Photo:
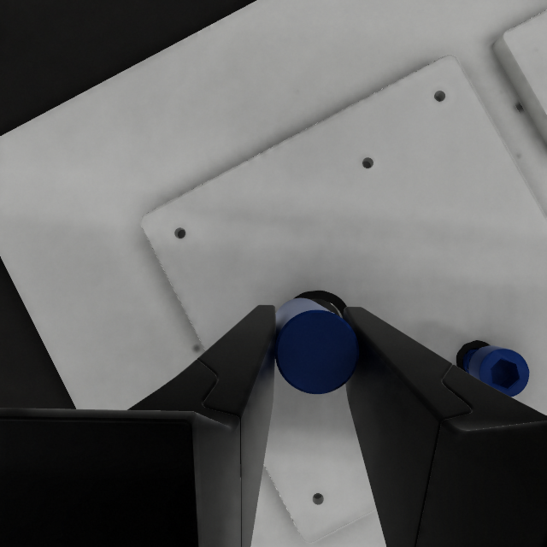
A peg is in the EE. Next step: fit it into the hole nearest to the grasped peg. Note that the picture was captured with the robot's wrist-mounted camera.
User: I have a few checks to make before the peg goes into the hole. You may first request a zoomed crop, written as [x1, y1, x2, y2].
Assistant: [230, 260, 390, 420]
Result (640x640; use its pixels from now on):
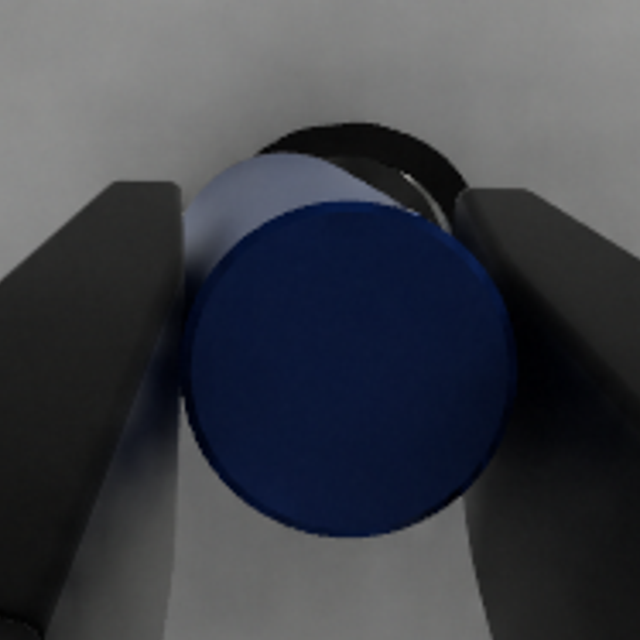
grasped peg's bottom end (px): [282, 262]
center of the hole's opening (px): [345, 269]
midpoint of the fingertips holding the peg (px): [289, 269]
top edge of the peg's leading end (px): [282, 152]
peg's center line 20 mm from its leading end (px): [302, 293]
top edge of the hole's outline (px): [344, 154]
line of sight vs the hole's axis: 5°
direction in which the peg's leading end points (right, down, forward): [-0.01, 0.01, 1.00]
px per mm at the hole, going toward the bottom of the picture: 13.3
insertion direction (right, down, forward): [0.03, 0.04, 1.00]
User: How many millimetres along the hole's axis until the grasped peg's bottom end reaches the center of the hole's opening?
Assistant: Hard to tell from nearly end-on: about 0 to 7 mm. A side view would help.
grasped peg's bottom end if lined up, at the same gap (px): [348, 273]
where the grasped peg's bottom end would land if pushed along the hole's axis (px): [281, 258]
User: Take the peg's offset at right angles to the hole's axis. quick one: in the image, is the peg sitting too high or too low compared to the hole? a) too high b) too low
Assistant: a
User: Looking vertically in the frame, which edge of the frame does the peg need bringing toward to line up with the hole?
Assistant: The bottom edge
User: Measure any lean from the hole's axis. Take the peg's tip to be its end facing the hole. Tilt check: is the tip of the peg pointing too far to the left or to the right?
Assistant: left
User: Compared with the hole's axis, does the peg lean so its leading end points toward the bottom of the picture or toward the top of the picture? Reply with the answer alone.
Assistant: up
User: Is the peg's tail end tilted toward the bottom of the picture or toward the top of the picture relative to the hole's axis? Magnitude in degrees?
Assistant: 2° down
